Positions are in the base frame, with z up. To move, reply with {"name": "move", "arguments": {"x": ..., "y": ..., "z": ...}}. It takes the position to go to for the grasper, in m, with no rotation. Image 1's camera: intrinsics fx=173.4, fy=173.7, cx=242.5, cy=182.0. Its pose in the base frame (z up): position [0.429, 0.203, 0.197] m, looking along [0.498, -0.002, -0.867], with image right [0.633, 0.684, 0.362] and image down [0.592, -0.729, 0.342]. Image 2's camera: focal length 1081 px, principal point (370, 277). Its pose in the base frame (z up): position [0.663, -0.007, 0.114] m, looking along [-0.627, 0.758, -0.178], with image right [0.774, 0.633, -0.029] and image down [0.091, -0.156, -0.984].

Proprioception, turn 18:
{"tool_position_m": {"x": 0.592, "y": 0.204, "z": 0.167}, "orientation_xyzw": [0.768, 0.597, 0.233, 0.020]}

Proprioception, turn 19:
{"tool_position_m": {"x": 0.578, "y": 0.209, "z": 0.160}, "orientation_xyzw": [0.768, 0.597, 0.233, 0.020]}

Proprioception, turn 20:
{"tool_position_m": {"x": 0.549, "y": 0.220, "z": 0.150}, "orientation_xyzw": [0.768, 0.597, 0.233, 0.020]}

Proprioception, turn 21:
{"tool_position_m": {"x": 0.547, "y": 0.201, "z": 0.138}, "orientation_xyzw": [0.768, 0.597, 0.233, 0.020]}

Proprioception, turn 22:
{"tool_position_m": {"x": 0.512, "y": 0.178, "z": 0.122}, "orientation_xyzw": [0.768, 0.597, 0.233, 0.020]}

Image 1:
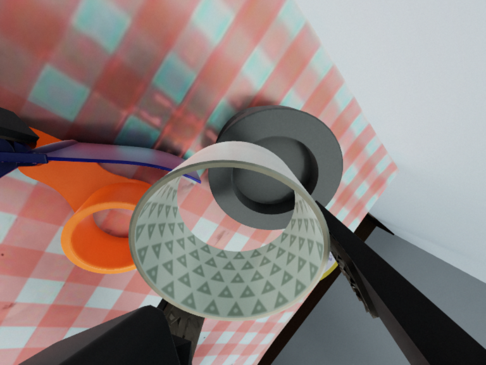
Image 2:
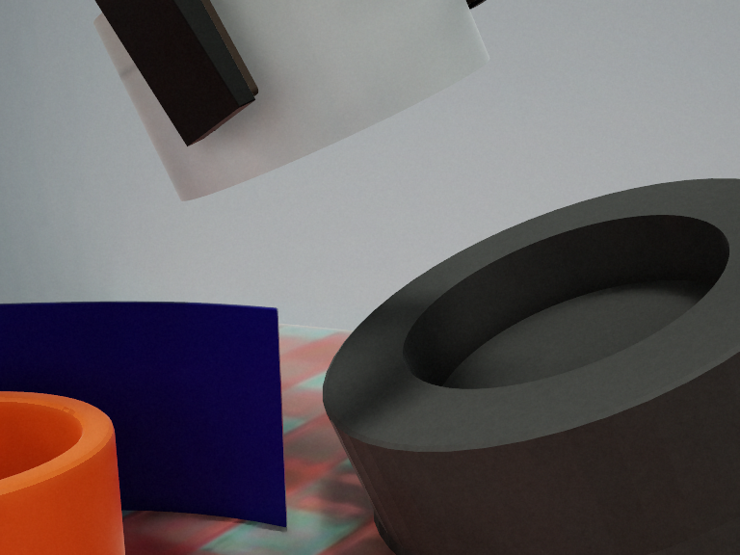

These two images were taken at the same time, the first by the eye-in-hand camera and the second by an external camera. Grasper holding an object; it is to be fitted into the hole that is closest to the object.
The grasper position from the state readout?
{"x": 0.512, "y": 0.178, "z": 0.122}

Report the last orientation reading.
[0.768, 0.597, 0.233, 0.020]

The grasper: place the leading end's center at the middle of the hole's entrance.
{"name": "move", "arguments": {"x": 0.552, "y": 0.214, "z": 0.079}}
